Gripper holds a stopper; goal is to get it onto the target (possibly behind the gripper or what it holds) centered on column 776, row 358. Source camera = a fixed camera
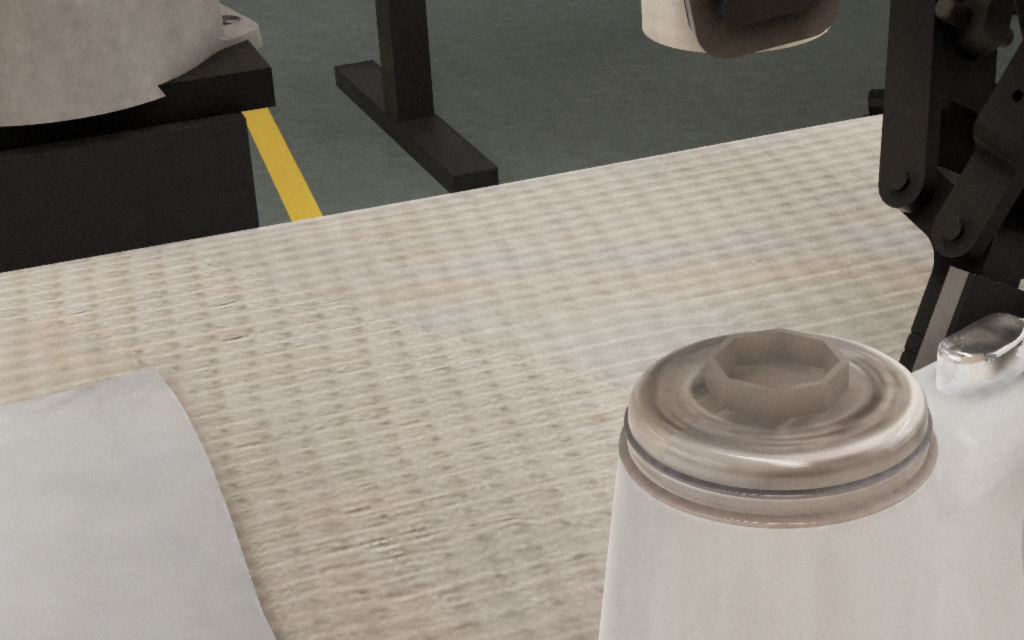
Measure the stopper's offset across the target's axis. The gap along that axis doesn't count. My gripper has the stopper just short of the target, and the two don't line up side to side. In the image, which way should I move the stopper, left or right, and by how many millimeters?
Right, 6.7 mm
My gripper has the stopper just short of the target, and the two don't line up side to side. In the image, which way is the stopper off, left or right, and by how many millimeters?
Left, 6.7 mm
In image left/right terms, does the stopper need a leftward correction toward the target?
No
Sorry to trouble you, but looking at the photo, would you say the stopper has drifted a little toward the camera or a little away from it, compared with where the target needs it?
toward
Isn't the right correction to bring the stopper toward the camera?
No
